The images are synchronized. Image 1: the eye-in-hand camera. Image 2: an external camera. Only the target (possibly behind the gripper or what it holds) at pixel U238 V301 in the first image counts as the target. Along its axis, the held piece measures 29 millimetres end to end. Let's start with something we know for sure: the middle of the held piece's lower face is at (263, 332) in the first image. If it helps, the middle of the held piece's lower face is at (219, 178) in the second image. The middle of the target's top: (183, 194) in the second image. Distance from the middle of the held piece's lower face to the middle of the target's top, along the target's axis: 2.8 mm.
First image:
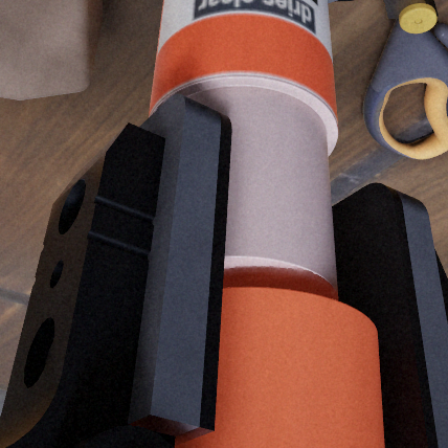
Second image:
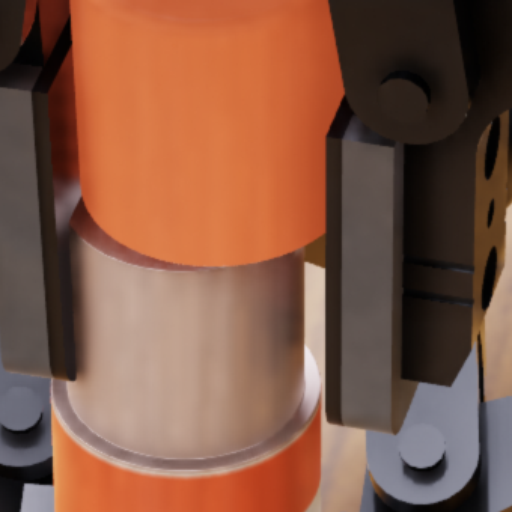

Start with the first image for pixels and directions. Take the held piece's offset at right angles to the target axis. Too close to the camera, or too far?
Too far.
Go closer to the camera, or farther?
Closer.
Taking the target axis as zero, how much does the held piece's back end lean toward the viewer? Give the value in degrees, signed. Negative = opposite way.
-1
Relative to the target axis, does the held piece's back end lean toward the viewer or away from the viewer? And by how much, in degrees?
Away, 1 degree
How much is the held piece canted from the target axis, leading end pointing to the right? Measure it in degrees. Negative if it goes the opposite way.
2
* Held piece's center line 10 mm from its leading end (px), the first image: (260, 423)
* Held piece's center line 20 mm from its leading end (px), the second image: (211, 14)
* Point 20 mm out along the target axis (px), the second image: (180, 28)
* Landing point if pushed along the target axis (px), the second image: (219, 201)
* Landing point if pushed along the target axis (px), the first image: (263, 309)
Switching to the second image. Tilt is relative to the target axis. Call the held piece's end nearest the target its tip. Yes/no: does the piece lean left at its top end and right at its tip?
yes
